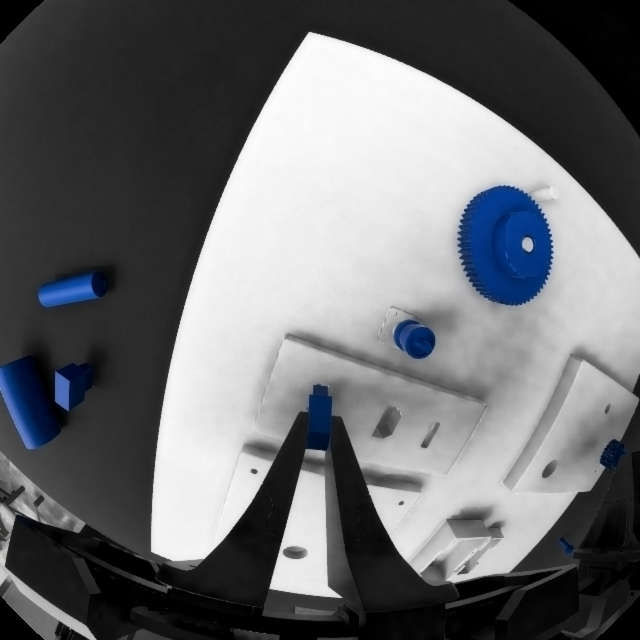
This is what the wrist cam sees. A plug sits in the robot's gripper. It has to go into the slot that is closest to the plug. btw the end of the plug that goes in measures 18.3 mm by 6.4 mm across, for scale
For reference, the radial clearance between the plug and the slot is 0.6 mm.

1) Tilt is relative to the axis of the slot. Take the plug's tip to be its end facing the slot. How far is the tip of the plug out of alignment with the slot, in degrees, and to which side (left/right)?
4 degrees, right
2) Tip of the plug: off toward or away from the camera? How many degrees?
Toward, 9°
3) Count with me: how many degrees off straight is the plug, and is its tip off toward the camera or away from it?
9 degrees, toward the camera.
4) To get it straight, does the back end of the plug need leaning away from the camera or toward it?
Toward the camera
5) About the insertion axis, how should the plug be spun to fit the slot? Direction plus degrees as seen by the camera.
CW 15°
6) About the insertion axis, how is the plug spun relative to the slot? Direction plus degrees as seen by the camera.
CCW 15°
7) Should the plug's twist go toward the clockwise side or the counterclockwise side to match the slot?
clockwise
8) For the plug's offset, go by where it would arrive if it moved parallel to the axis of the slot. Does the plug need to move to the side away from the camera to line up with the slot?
Yes
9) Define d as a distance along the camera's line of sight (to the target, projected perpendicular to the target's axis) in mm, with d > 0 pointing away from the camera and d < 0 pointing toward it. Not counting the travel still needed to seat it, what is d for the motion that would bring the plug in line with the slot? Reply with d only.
2
